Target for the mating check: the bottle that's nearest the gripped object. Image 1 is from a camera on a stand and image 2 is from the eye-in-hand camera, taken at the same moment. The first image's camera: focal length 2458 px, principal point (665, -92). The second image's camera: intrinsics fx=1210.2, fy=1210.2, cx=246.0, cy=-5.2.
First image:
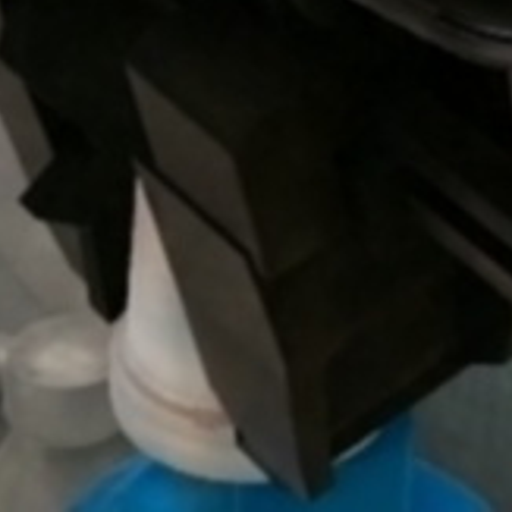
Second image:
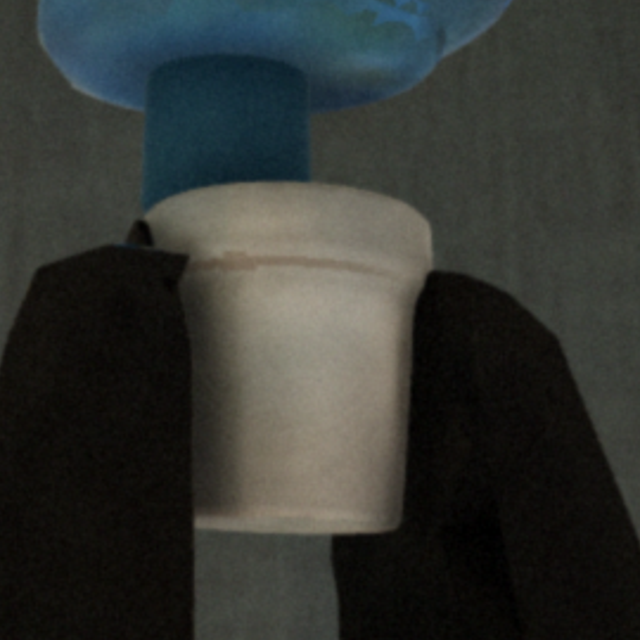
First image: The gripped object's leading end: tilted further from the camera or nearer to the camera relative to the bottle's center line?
Further
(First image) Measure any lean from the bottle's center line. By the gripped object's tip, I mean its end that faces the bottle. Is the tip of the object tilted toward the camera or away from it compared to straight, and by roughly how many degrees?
Away from the camera, 3°
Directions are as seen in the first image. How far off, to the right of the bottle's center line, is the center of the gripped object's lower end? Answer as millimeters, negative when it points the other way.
-5.9
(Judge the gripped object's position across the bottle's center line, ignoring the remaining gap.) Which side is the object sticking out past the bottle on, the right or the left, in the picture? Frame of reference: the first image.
left
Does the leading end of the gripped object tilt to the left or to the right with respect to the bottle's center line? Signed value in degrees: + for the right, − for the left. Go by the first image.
1
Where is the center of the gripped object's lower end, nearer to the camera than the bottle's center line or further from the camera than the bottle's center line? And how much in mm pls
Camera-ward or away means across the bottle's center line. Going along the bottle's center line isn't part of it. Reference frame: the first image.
1.0 mm further
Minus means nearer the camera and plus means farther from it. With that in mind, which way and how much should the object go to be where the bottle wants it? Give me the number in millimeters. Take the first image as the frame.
-1.0 mm
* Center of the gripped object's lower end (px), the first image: (257, 387)
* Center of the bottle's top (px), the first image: (324, 410)
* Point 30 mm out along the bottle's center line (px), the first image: (334, 115)
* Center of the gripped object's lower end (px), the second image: (285, 225)
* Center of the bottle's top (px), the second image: (226, 212)
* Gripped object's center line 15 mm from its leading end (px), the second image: (282, 405)
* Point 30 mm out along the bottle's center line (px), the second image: (218, 584)
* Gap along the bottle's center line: 1.7 mm
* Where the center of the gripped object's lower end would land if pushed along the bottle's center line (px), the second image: (285, 205)
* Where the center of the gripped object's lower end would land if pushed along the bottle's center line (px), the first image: (256, 403)
